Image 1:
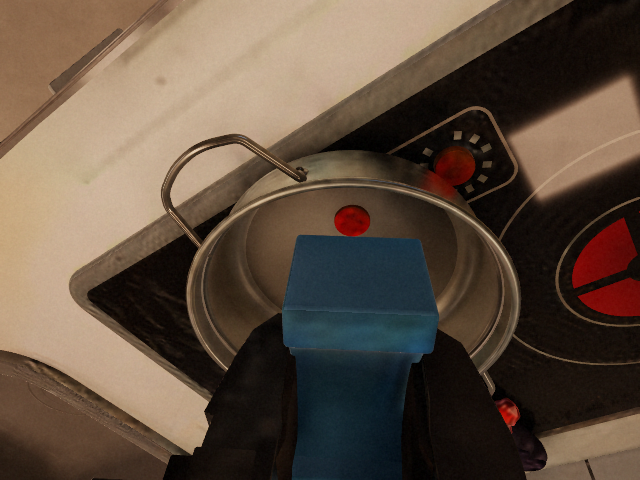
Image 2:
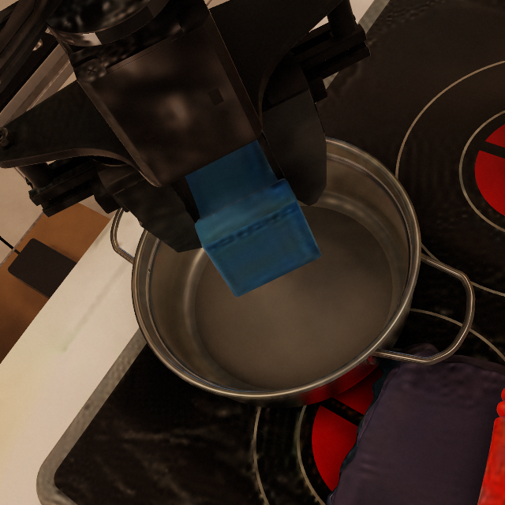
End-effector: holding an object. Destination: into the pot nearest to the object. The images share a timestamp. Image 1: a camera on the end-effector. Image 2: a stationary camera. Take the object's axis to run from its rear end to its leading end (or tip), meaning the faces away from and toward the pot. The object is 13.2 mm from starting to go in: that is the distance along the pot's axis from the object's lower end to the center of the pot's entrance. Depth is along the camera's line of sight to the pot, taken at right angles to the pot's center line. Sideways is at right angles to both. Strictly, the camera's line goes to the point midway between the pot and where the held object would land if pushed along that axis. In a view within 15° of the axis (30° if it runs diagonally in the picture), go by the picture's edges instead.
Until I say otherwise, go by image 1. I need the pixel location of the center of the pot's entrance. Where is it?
(349, 322)
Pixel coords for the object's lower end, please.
(352, 333)
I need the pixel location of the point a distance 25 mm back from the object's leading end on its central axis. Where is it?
(353, 410)
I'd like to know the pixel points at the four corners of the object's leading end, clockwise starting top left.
(296, 232), (421, 236), (396, 413), (300, 408)
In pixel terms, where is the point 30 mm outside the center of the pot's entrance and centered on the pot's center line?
(347, 411)
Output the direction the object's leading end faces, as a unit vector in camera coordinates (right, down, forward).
[0.06, -0.51, 0.86]
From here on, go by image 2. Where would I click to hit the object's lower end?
(249, 210)
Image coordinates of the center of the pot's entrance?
(268, 254)
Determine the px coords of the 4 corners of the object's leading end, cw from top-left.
(186, 169), (260, 133), (323, 258), (236, 300)
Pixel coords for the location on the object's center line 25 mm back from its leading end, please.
(222, 160)
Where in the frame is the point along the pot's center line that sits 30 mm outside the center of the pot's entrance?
(241, 207)
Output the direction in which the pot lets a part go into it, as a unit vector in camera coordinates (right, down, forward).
[0.29, 0.47, 0.83]
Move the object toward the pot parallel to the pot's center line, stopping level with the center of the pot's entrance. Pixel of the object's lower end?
(260, 230)
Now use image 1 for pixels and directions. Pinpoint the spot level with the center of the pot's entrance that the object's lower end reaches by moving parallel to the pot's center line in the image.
(353, 299)
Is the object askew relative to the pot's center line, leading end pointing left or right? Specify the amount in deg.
0 deg
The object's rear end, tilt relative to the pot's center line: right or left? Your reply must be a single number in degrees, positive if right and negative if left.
0
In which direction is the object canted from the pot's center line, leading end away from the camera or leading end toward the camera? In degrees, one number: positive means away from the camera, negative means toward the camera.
6
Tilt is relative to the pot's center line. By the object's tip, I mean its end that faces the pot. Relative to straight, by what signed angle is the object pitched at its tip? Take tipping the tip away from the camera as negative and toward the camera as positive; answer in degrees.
-6°
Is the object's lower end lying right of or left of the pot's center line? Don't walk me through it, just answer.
Right
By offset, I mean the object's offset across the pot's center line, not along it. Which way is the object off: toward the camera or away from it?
Toward the camera, 10.1 mm.
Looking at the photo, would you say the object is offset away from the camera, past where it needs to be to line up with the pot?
No
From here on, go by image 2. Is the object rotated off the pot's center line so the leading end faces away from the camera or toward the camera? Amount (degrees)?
Toward, 6 deg
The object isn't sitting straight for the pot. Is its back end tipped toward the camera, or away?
Away
